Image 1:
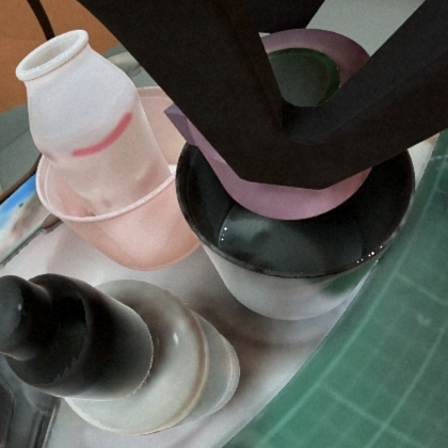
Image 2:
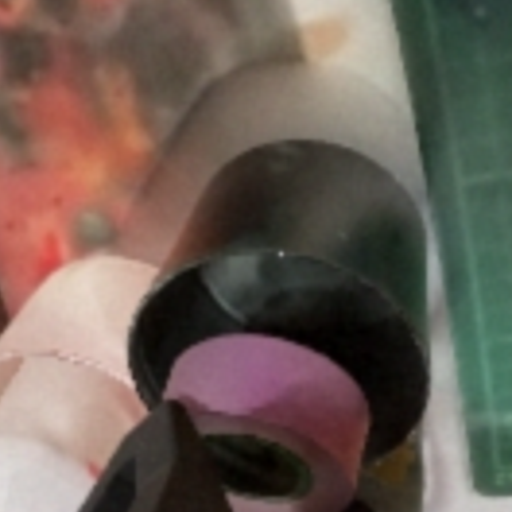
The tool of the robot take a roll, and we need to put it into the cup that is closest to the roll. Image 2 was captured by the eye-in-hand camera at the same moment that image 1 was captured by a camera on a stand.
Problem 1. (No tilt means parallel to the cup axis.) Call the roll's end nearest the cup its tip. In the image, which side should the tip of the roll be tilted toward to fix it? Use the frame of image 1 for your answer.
Left
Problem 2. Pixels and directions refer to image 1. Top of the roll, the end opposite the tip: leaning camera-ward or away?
Camera-ward
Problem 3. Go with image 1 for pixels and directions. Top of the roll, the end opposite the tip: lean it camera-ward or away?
Away
